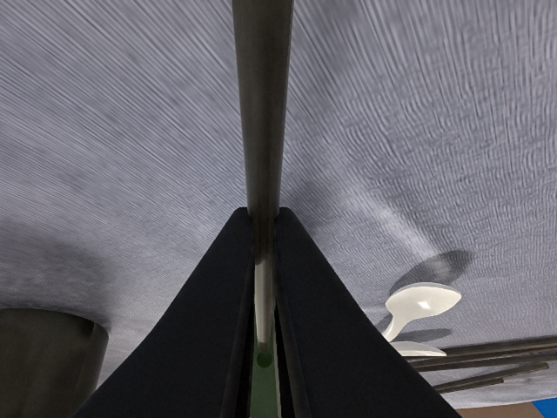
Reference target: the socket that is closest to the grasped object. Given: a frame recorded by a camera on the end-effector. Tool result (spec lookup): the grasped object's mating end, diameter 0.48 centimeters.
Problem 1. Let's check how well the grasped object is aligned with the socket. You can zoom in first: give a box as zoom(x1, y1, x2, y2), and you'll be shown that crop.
zoom(190, 290, 290, 390)
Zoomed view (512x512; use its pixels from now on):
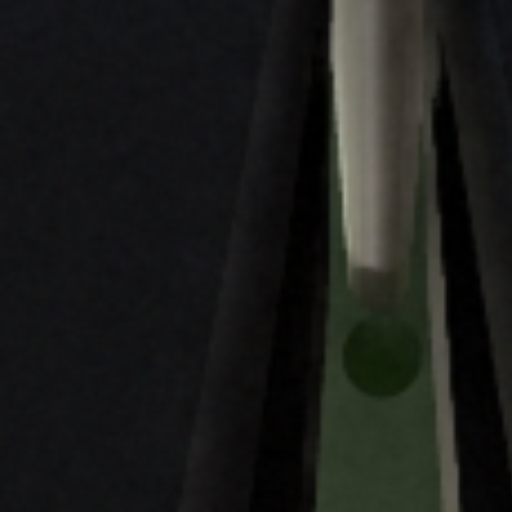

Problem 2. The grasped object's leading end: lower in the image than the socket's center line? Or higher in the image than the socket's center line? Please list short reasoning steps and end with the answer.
Leading end at [379, 285], socket at [382, 355]
Gap along the axis ≈ 2.7 mm
Pushed straight in, it lands at [378, 295]
Its miss has a component of 59.7 px toward the top of the picture
Scale that way ≈ 13.94 px/mm
Offset = 59.7 / 13.94 = 4.3 mm
=> Higher

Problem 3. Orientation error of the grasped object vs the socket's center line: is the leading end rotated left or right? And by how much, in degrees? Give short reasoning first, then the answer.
Leading end at [379, 285]
50 mm back along its center line: [378, 35]
If it were straight, that would be at [392, 2]
The difference has a component of 12.5 px left
At about 19.3 px/mm, that's 12.5 / 19.3 = 0.6 mm
Its rear end leans asin(0.6 / 50) = 1° that way, so its leading end points right
=> Right, 1°
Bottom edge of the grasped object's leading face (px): [378, 316]
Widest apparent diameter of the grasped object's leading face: 62 px
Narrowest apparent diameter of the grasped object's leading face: 59 px
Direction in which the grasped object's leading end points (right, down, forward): [-0.03, 0.59, 0.81]
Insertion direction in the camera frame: [-0.05, 0.62, 0.79]
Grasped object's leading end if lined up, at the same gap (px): [383, 345]
